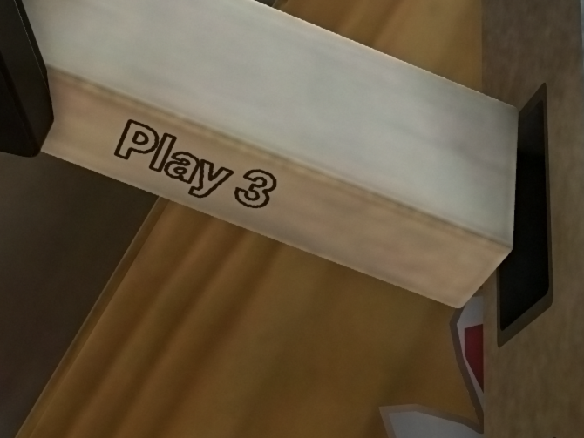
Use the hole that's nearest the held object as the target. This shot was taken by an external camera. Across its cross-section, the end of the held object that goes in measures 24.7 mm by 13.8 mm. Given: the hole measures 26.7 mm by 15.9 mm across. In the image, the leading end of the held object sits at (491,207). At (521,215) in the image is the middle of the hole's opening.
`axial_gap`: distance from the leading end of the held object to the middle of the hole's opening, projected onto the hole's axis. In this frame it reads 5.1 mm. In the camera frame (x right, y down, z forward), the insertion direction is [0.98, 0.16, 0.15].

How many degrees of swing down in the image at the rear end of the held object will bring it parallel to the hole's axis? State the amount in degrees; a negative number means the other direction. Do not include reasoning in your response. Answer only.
12

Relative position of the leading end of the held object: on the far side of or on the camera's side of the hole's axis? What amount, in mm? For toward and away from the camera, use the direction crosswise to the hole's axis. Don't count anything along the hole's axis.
Camera's side, 2.7 mm

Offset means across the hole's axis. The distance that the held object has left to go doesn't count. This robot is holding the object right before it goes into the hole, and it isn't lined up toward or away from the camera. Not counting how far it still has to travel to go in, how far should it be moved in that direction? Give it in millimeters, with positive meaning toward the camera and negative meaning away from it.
-2.7 mm

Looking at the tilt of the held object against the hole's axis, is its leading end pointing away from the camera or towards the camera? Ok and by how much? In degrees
0 deg

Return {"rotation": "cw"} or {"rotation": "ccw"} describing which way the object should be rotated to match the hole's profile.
{"rotation": "cw"}

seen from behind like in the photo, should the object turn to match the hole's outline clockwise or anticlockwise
clockwise
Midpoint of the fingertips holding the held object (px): (12,18)
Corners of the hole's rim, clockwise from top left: (543,96), (549,291), (500,332), (498,150)
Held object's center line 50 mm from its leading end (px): (118,60)
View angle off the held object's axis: 71 deg
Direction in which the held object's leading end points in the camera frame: [0.92, 0.36, 0.15]
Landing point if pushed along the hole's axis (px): (529,213)
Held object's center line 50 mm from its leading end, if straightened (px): (95,145)
